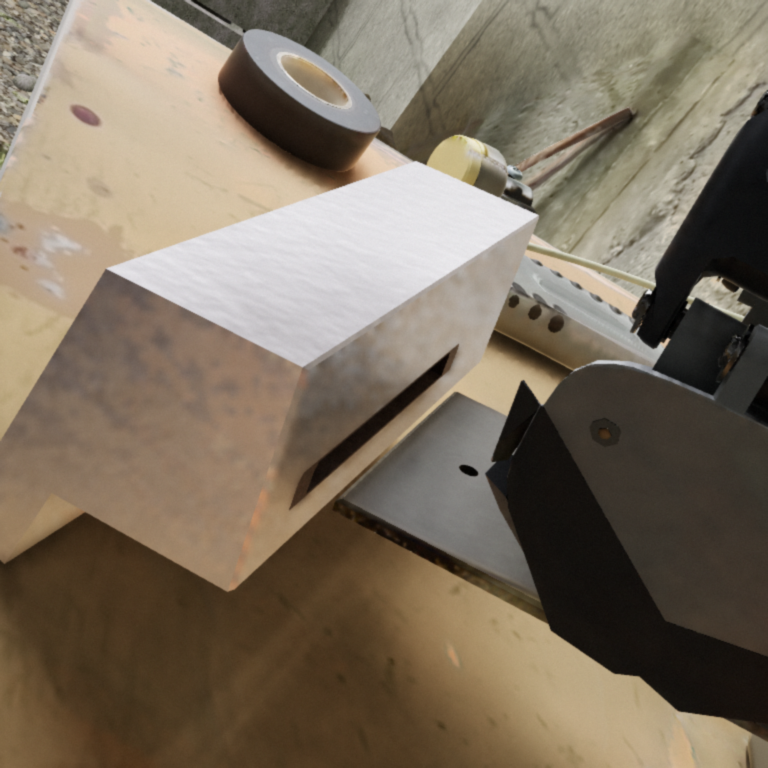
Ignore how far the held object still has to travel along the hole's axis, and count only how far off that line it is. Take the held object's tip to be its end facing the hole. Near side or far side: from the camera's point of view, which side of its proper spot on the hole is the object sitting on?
Far side
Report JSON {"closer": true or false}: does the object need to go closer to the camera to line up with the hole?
{"closer": true}
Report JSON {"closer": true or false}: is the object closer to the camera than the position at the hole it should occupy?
{"closer": false}
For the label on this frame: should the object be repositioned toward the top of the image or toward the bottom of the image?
Top
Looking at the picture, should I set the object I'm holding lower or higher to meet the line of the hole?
higher
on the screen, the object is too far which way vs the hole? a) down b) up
a
